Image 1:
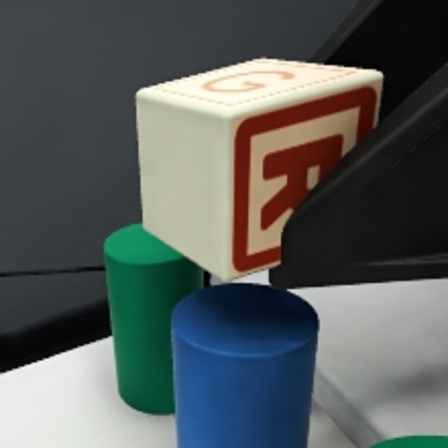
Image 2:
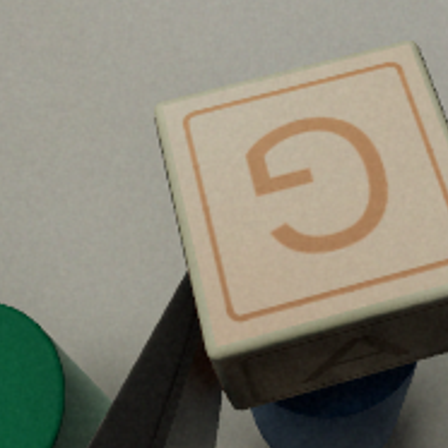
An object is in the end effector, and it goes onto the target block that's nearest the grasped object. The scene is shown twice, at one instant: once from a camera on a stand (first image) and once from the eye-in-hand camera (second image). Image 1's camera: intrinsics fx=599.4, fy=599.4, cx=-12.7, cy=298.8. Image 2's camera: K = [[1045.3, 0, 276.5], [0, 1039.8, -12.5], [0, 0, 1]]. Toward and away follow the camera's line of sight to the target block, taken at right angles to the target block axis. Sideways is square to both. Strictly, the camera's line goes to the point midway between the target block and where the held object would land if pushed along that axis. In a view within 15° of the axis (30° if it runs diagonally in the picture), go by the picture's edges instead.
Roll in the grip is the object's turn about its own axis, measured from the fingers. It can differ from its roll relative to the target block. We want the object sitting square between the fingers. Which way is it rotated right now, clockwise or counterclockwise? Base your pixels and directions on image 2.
Right now it's rotated counterclockwise, by 17.8°.
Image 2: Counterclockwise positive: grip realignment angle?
-17.8°
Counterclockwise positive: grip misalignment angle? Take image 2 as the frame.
+17.8°
